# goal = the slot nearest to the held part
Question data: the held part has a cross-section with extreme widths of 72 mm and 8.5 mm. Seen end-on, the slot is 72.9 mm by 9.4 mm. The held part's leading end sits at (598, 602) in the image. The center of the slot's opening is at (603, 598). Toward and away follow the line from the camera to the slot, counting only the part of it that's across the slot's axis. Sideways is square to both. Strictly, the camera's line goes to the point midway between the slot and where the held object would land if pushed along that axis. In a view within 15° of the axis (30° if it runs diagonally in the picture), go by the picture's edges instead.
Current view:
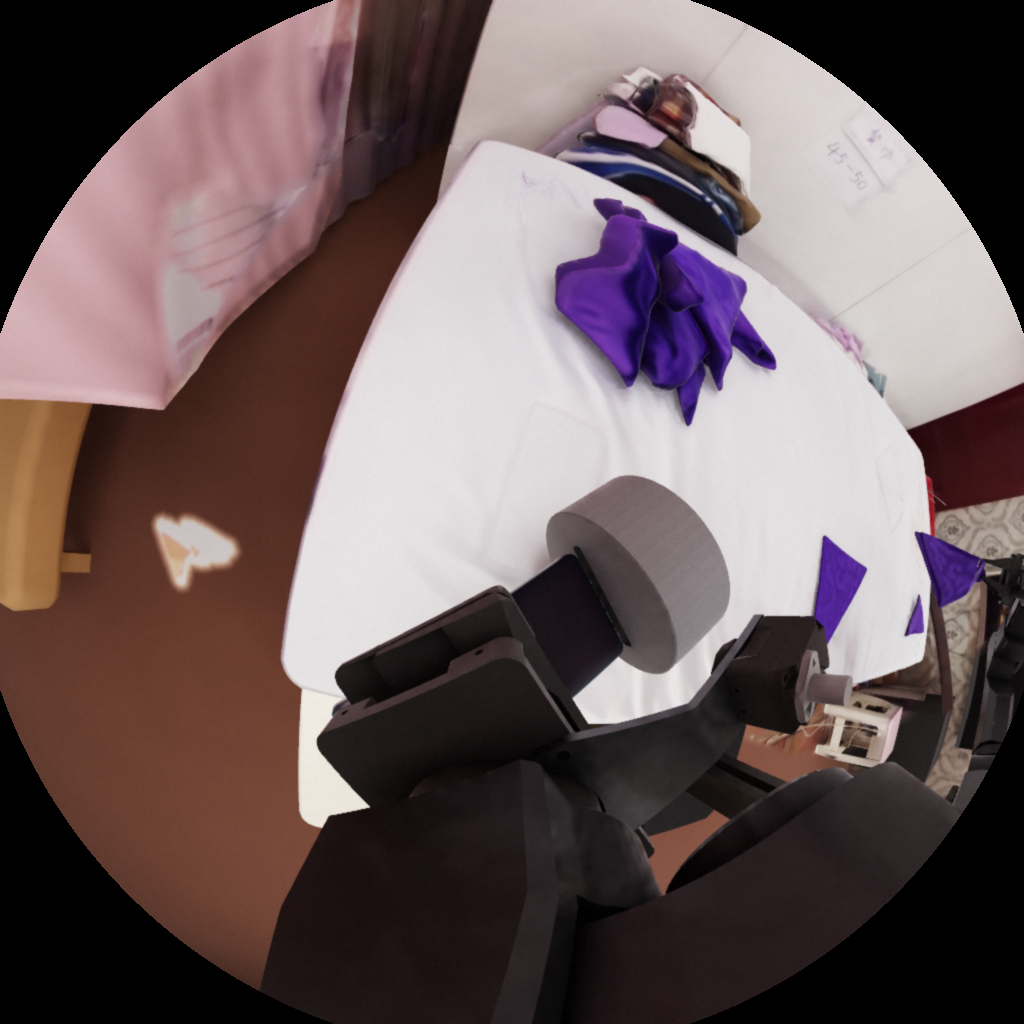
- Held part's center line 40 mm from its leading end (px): (548, 643)
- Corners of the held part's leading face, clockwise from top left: (568, 553), (576, 552), (625, 647), (617, 645)
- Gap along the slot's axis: 4 mm
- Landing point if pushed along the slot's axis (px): (603, 598)
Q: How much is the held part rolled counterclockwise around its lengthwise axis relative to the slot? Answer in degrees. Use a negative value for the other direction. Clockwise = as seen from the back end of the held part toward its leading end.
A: -1
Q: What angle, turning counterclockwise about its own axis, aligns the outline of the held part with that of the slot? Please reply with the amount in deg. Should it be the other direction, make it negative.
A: 1
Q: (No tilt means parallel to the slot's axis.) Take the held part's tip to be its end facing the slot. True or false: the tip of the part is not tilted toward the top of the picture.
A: False
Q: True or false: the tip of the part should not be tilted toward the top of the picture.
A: True
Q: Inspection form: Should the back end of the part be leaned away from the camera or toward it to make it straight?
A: The back end should be leaned 8° away from the camera.
